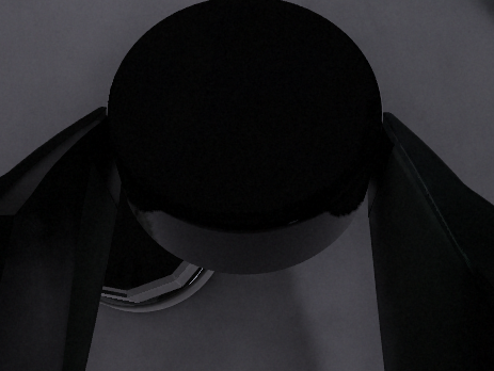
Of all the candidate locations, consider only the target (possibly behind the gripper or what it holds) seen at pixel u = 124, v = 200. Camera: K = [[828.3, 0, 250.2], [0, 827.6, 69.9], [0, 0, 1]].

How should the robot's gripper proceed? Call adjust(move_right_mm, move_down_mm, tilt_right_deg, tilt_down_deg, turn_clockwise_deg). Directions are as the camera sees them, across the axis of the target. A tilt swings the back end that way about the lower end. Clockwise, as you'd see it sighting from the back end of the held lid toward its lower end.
adjust(-26.0, 3.6, 0, 15, 0)
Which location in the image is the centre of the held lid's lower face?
(245, 153)
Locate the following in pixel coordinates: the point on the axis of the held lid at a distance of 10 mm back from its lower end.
(245, 126)
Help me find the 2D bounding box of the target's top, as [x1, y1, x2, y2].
[32, 111, 217, 296]
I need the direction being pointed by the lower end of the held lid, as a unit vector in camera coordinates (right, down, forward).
[0.00, 0.56, 0.83]
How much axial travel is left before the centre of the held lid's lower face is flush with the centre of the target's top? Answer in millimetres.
Hard to tell from nearly end-on: probably 20 to 39 mm. A side view would settle it.
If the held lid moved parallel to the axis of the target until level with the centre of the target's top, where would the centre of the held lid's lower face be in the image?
(247, 183)
